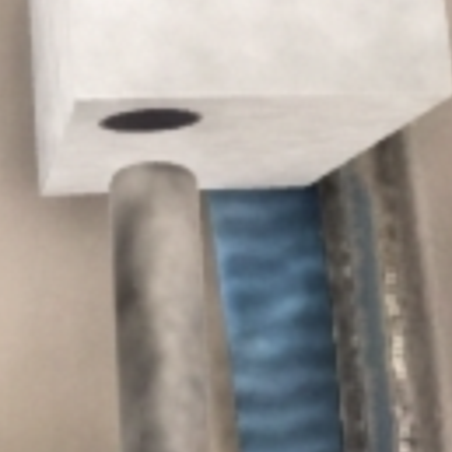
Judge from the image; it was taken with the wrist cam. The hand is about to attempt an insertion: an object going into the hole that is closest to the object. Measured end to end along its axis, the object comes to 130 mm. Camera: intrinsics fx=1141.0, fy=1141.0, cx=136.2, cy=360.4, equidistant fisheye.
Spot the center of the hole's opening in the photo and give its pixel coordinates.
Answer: (150, 120)
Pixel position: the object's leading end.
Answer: (152, 169)
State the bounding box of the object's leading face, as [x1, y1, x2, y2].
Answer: [108, 156, 195, 180]
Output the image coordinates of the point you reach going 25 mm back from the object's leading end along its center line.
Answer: (165, 388)
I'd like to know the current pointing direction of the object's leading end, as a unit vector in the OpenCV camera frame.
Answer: [-0.06, -0.99, 0.11]
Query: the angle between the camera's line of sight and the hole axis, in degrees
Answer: 76.5 degrees
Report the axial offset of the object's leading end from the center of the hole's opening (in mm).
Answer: 7.6 mm
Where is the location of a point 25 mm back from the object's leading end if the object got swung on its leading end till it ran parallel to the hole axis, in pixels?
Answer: (167, 389)
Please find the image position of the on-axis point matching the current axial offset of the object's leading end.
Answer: (154, 182)
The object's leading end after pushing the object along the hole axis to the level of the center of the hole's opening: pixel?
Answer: (147, 104)
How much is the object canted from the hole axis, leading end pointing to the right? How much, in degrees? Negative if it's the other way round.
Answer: 0.4
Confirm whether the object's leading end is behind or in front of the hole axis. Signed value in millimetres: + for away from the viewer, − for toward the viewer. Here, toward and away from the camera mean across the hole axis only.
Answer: -8.2
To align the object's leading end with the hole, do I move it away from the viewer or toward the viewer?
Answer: away
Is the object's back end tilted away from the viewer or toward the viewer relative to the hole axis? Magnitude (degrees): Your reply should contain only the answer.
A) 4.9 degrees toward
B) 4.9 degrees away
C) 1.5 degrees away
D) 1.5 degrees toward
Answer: A
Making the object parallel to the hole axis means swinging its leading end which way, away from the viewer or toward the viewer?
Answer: toward
